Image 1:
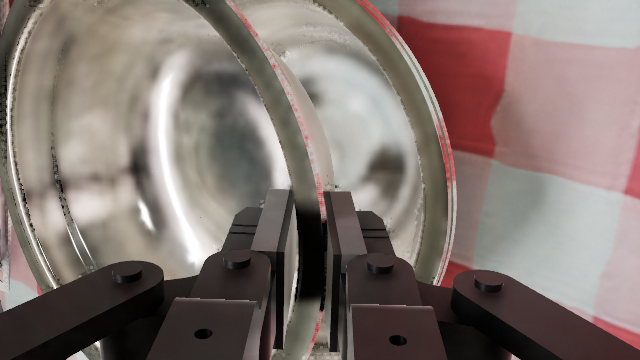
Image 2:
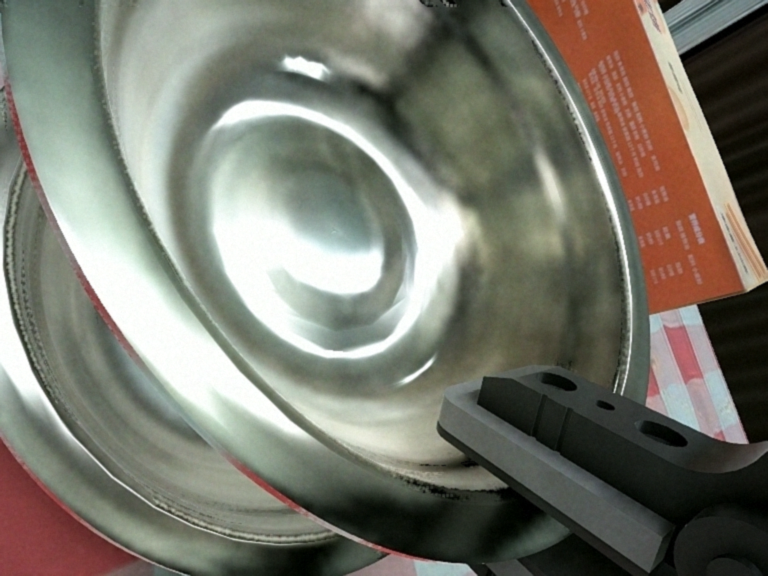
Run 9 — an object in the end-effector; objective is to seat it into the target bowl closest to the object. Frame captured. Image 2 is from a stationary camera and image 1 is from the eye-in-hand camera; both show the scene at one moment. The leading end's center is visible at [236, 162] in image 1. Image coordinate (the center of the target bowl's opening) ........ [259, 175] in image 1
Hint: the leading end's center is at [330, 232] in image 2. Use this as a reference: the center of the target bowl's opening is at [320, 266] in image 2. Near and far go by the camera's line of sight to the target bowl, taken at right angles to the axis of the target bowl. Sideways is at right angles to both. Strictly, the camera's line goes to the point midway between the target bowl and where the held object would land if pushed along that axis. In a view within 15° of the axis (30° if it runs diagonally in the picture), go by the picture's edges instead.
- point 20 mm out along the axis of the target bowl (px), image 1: [215, 192]
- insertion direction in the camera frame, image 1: [0.59, -0.25, 0.76]
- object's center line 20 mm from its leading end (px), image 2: [382, 198]
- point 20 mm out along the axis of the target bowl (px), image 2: [371, 236]
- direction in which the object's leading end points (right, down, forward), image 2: [-0.63, 0.29, 0.72]
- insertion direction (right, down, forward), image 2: [-0.63, 0.29, 0.72]
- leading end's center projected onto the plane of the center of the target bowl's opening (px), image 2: [325, 236]
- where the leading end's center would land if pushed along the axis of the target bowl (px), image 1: [241, 160]

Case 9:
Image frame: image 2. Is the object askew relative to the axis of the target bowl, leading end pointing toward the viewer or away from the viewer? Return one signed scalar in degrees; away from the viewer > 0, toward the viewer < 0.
-0.3

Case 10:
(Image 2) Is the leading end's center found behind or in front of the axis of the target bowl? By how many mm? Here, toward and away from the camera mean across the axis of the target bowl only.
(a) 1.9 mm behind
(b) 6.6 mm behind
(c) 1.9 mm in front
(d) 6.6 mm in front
b
